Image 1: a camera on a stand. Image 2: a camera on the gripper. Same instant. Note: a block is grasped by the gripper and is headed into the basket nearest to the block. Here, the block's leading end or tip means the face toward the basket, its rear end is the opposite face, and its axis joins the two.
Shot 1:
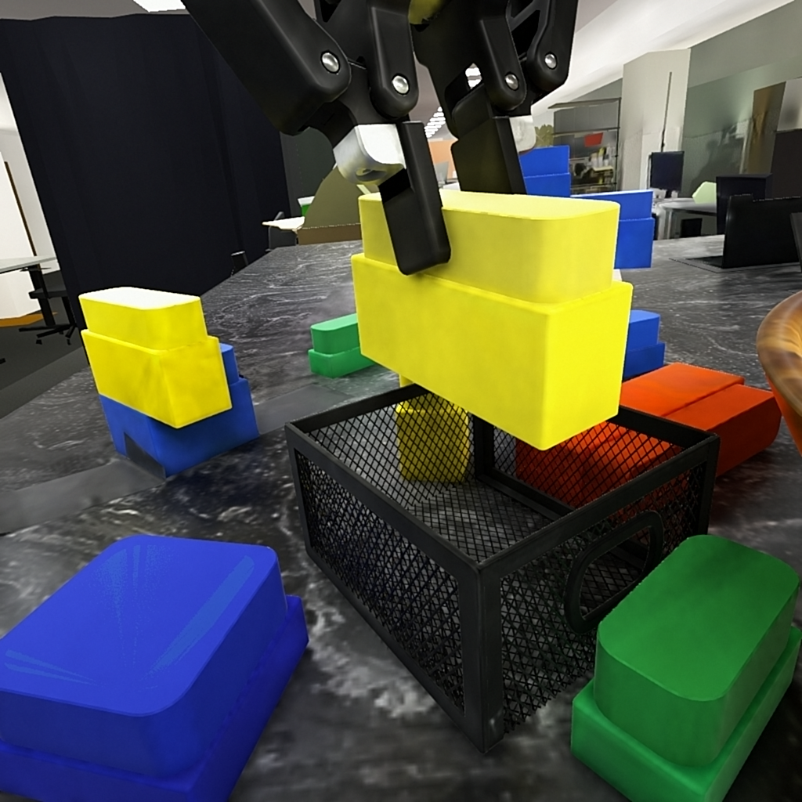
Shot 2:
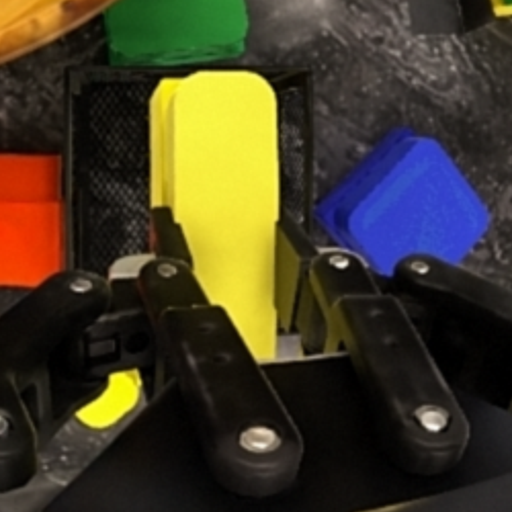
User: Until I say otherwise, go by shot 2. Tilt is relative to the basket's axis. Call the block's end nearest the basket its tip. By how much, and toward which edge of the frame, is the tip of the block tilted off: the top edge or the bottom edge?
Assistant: 4° toward the bottom edge
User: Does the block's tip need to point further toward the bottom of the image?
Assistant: No
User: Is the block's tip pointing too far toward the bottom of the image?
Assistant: Yes
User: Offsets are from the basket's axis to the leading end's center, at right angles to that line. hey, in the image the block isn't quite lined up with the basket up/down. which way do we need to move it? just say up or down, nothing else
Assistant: up
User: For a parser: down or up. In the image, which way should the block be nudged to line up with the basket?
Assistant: up
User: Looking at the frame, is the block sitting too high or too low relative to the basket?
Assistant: Too low
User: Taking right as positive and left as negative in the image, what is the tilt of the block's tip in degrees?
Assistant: -2°
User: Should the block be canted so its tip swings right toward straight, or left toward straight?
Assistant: Right
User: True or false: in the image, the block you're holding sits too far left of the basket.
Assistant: True
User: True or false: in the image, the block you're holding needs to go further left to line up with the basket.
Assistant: False
